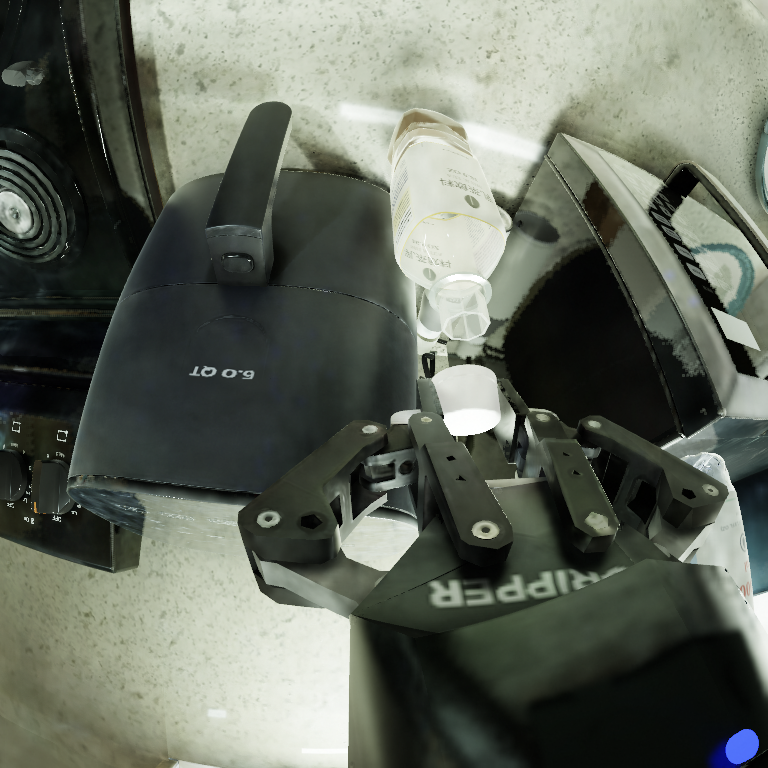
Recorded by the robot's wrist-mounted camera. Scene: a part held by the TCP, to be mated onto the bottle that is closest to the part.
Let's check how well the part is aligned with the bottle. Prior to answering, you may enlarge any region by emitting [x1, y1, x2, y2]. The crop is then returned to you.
[370, 260, 570, 460]
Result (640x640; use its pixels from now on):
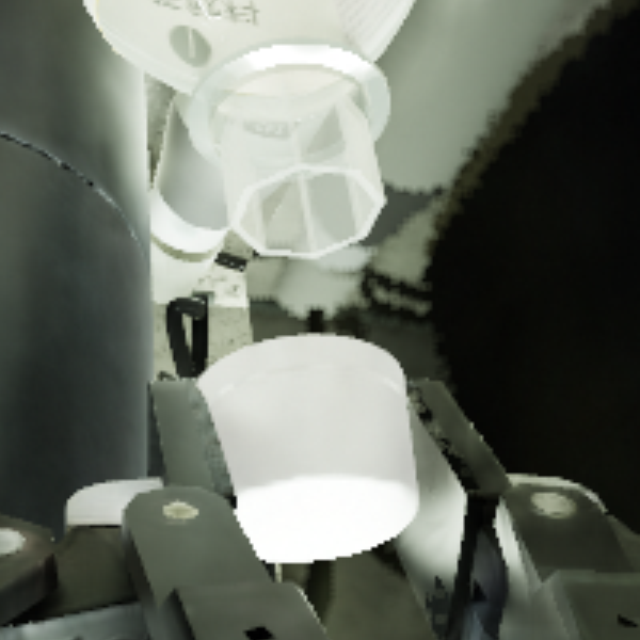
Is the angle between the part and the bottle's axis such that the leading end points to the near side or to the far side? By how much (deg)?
1° to the far side
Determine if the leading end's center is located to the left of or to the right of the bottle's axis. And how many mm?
5 mm left
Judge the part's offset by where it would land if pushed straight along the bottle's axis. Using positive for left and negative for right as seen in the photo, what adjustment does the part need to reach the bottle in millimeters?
-5 mm
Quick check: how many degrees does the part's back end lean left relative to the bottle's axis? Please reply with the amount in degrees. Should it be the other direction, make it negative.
1
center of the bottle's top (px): (307, 213)
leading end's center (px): (298, 390)
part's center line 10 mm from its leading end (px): (305, 456)
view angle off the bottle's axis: 53°
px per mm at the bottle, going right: 6.6
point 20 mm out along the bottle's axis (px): (326, 325)
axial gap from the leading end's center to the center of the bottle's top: 31 mm
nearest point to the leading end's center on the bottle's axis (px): (336, 391)
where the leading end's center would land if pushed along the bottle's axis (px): (272, 211)
